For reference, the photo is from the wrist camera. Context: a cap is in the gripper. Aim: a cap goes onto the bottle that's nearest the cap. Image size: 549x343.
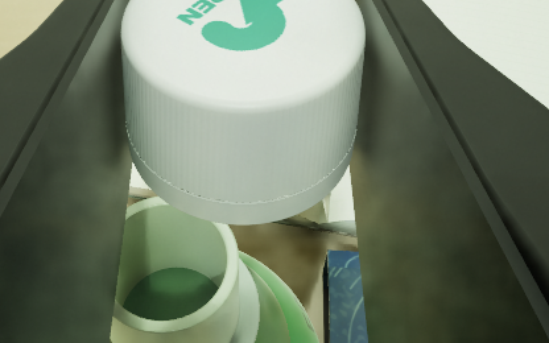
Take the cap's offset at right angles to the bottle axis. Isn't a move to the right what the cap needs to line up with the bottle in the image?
No
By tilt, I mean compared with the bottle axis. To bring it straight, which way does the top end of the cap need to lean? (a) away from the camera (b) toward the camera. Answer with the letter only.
b
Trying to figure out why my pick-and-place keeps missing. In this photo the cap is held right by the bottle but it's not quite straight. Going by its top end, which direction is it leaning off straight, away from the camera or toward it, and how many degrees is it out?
Away from the camera, 5°
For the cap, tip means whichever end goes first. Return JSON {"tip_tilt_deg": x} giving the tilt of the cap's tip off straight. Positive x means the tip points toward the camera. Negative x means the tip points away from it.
{"tip_tilt_deg": 5}
